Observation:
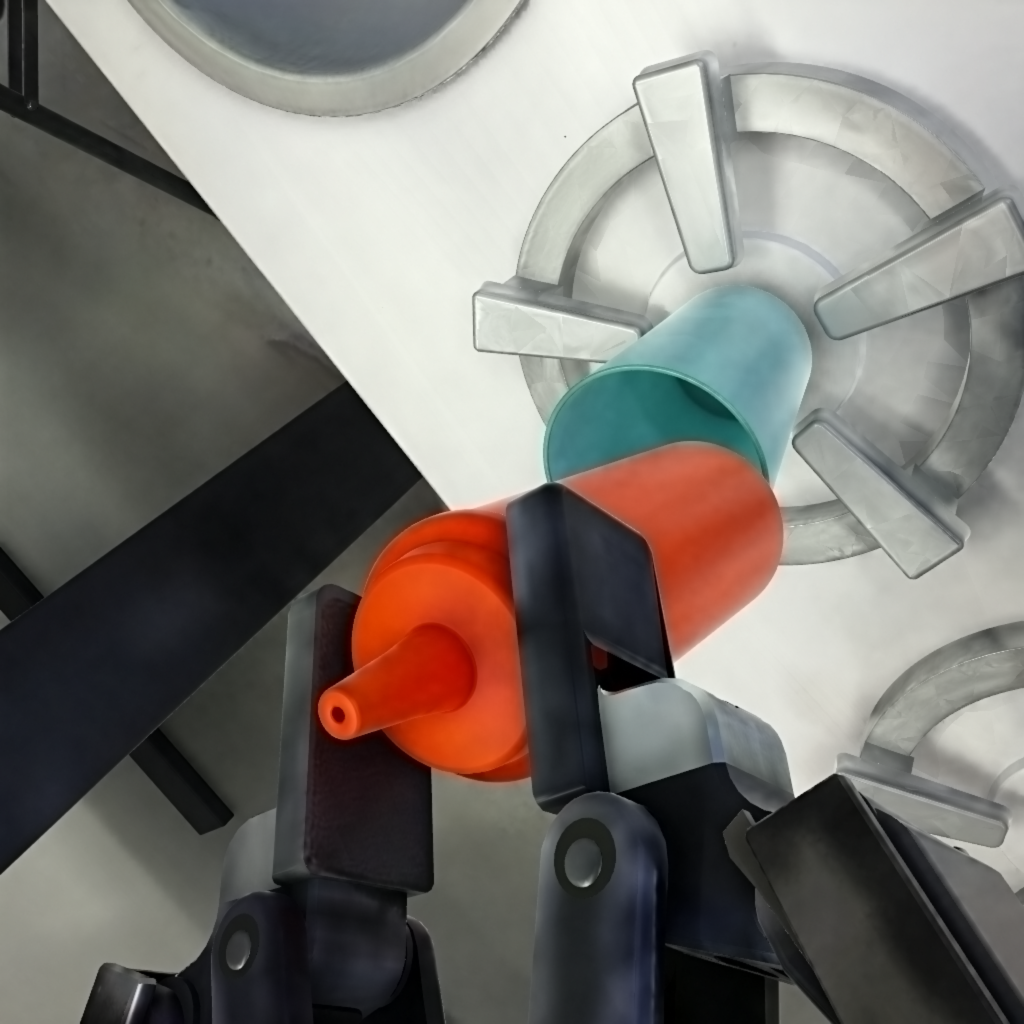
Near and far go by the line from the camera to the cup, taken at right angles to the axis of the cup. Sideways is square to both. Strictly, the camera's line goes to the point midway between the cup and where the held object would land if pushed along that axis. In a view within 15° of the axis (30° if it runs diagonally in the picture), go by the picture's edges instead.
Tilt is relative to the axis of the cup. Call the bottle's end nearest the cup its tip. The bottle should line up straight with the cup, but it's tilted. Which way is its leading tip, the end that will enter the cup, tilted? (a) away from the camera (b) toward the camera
a
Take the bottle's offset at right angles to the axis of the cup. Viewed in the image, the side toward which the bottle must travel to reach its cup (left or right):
Left
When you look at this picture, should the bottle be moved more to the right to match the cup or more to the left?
left
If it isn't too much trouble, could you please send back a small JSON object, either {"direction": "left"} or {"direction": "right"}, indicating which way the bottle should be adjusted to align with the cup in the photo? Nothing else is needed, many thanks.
{"direction": "left"}
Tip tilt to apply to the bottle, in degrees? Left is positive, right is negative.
+12°
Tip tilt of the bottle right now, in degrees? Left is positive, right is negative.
-12°
